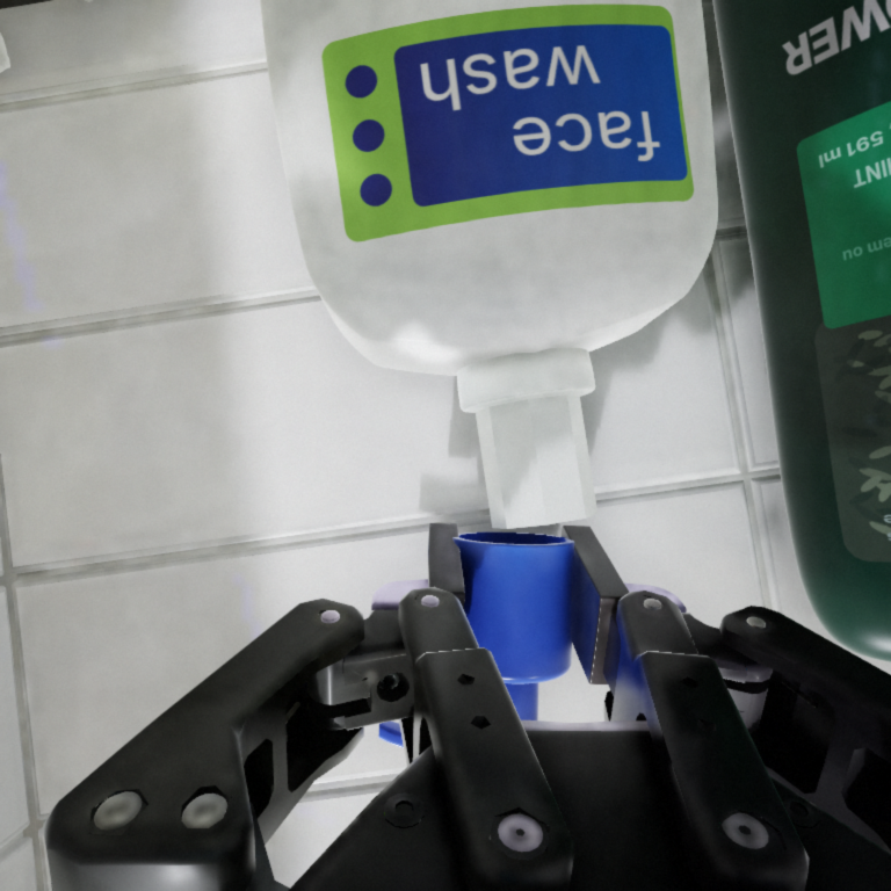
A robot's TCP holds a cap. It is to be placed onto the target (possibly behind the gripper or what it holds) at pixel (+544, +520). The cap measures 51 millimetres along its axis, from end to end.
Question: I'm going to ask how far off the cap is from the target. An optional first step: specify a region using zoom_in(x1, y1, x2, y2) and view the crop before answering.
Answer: zoom_in(410, 490, 690, 770)
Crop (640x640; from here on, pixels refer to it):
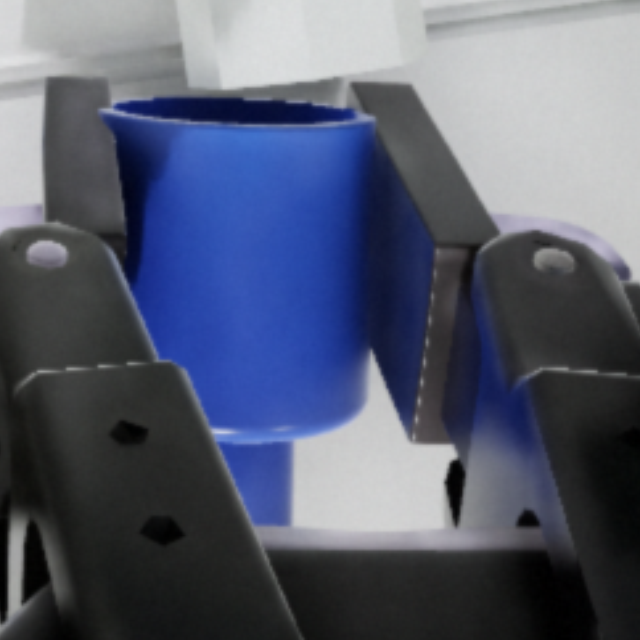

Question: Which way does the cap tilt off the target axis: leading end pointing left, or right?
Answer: right

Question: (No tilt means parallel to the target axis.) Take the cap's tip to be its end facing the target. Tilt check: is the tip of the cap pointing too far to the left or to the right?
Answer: right

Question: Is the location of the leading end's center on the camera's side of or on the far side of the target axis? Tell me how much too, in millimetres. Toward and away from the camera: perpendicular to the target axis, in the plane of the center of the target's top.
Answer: Can't tell exactly from this view: somewhere between 6.0 mm to the camera's side and 9.0 mm to the far side. I'd look again from closer, or from another side.

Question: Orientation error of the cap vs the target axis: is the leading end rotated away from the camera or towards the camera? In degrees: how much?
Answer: 0°

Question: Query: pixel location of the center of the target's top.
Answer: [308, 71]

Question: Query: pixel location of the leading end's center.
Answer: [235, 109]

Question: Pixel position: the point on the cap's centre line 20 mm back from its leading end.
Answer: [231, 297]

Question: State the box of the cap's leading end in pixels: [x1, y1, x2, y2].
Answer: [95, 95, 376, 126]

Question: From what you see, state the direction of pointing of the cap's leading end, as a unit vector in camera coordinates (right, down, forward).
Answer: [0.02, -1.00, 0.03]

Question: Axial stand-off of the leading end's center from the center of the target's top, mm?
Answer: 3.3 mm

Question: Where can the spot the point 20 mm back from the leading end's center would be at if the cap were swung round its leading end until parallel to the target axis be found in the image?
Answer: [262, 296]

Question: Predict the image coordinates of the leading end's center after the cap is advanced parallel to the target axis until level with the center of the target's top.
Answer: [230, 79]
